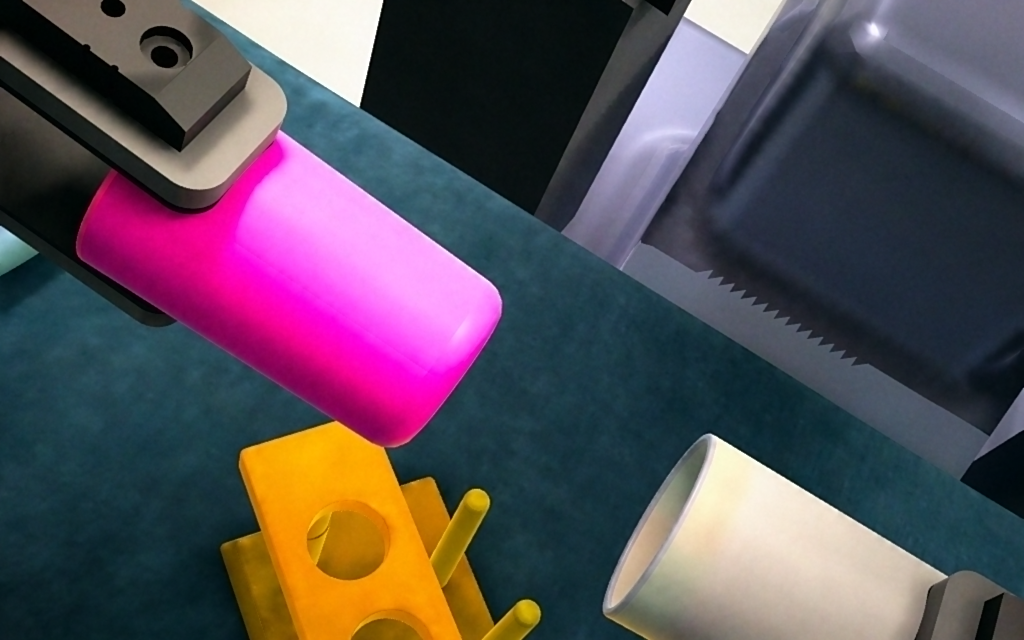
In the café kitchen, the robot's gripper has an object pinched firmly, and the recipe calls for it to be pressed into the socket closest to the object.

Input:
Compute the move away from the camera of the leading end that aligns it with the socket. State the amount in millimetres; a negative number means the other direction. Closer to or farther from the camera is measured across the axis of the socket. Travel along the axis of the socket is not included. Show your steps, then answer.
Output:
Leading end at (455, 378), socket at (656, 522)
Gap along the axis ≈ 40.9 mm
Pushed straight in, it lands at (689, 521)
Its miss has a component of 28.2 px nearer to the camera
Scale that way ≈ 1.07 px/mm
Offset = 28.2 / 1.07 = 26.4 mm
Answer: 26.4
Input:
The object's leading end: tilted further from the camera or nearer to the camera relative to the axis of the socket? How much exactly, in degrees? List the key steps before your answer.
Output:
If it were straight, the object would be seen about 94° from end-on
It's seen about 86° from end-on
Its back end leans 94 - 86 = 8° nearer to the camera, so its leading end points further from the camera
Answer: Further, 8°
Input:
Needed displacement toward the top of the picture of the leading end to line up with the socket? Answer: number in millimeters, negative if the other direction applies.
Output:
-2.9
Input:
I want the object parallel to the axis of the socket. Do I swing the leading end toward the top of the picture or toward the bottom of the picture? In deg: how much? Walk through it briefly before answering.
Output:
Leading end at (455, 378)
30 mm back along its center line: (292, 259)
If it were straight, that would be at (286, 276)
The difference has a component of 16.5 px toward the top of the picture
At about 6.68 px/mm, that's 16.5 / 6.68 = 2.5 mm
Its back end leans asin(2.5 / 30) = 5° that way, so its leading end points toward the bottom of the picture
Answer: Up, 5°
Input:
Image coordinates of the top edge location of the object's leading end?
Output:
(508, 305)
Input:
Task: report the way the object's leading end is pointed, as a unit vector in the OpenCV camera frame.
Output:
[0.80, 0.59, 0.08]
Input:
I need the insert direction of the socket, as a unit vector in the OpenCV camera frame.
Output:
[0.86, 0.52, -0.04]
